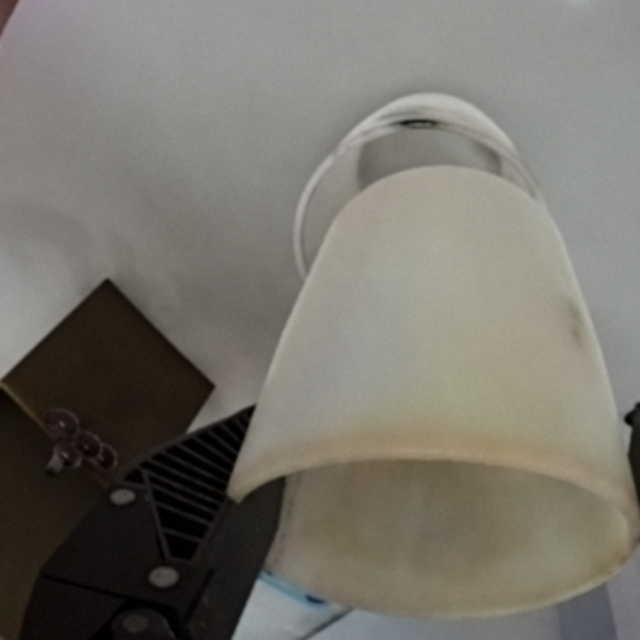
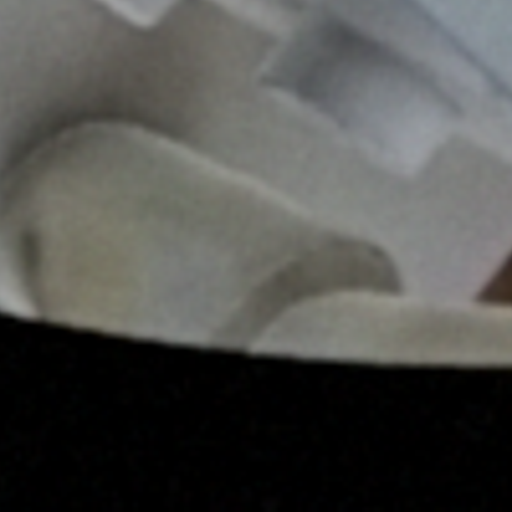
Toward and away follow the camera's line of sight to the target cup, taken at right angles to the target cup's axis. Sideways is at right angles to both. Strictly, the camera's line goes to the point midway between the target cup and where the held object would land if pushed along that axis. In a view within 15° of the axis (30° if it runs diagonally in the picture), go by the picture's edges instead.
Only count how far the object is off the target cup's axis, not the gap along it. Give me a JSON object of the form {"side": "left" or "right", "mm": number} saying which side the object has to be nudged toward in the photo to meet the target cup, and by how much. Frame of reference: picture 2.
{"side": "right", "mm": 7.2}
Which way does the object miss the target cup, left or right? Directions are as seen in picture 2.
left
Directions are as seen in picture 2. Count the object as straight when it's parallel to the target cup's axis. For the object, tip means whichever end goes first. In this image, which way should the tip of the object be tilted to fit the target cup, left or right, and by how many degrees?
Right, 14 degrees
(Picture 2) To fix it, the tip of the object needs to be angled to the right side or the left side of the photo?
It needs to be angled to the right side.
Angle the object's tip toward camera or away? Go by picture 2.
toward
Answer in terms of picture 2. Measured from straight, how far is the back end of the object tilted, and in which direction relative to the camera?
10°, toward the camera
